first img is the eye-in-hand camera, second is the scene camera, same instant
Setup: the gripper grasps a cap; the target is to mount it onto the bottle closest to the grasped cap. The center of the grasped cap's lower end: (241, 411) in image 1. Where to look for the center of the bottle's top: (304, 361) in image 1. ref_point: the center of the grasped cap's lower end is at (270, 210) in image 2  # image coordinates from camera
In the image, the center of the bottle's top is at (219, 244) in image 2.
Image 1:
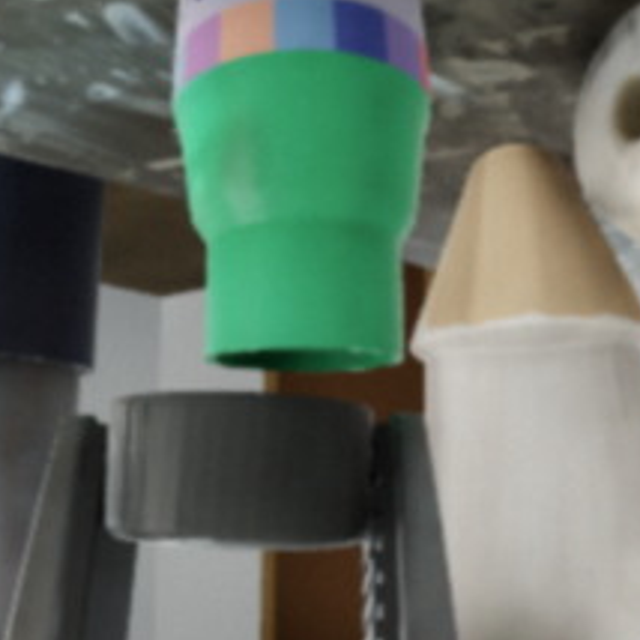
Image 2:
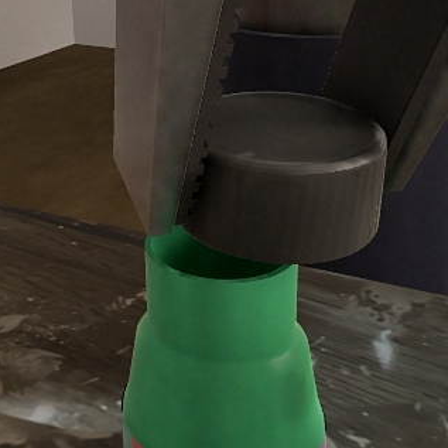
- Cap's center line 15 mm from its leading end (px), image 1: (238, 521)
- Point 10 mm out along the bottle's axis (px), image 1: (304, 432)
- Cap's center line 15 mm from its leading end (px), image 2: (275, 137)
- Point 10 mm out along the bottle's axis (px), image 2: (218, 196)
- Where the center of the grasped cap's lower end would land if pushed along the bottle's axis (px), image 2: (269, 245)
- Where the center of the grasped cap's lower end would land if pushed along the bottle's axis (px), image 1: (242, 358)

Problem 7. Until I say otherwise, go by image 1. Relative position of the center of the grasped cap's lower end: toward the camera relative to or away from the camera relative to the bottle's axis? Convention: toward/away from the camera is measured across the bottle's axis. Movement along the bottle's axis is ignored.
Toward

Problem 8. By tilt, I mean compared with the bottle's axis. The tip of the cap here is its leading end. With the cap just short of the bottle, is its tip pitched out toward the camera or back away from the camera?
Back away from the camera

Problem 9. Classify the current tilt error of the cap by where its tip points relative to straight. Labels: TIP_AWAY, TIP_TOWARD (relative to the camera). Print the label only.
TIP_AWAY

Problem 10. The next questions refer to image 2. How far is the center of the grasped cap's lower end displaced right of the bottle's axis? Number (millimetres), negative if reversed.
+9

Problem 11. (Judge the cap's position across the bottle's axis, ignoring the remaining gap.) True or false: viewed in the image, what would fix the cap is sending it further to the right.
False
